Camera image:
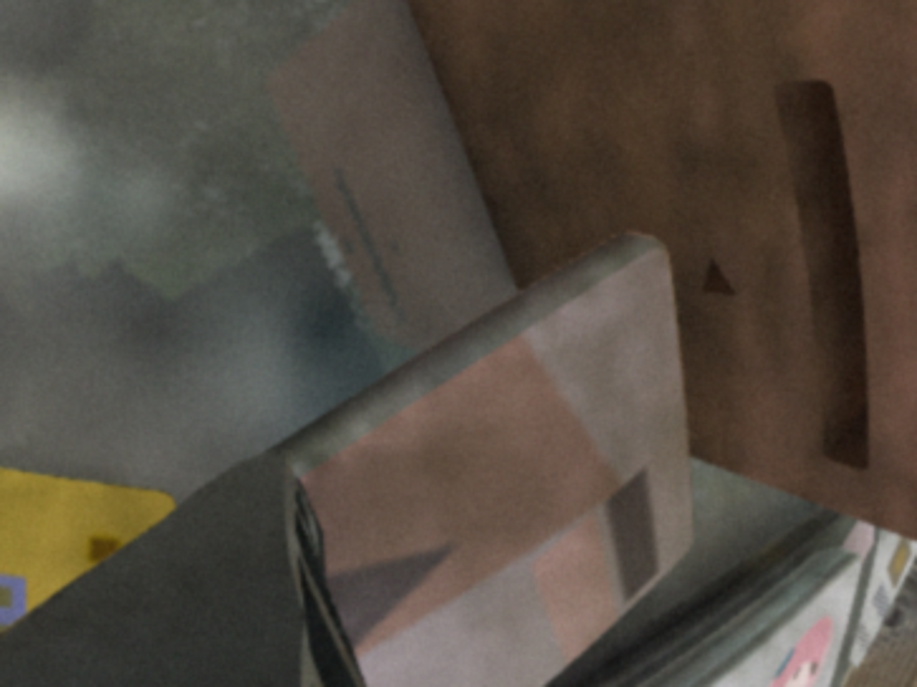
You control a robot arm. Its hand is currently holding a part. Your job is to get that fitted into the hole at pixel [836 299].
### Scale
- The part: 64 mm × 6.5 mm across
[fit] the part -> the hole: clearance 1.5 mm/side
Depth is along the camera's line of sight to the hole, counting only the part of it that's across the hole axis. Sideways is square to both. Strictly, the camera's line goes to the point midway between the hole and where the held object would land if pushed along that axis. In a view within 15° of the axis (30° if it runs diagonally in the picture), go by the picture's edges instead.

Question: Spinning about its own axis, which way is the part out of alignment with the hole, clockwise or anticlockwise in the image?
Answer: It's out clockwise.

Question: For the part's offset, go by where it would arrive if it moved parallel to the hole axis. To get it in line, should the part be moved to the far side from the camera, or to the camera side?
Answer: To the camera side, 21 mm.
